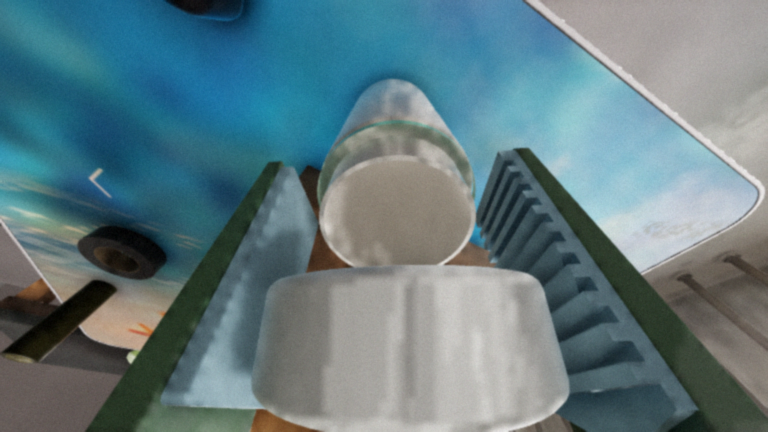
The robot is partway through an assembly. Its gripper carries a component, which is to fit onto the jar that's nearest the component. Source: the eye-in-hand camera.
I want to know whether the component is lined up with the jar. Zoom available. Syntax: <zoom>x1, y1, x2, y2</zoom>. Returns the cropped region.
<zoom>180, 22, 590, 432</zoom>
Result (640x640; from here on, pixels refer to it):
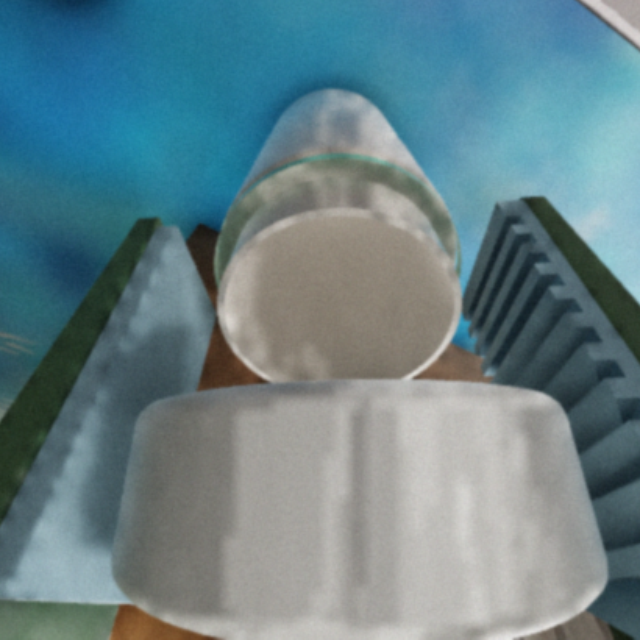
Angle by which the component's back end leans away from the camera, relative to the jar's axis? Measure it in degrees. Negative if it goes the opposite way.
29
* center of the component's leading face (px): [343, 412]
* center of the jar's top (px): [338, 322]
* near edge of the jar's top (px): [332, 206]
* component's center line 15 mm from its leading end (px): [348, 541]
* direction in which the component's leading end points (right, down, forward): [-0.01, -0.92, 0.39]
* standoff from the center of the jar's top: 18.5 mm
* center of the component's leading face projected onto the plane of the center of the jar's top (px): [339, 323]
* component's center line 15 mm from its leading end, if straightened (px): [348, 536]
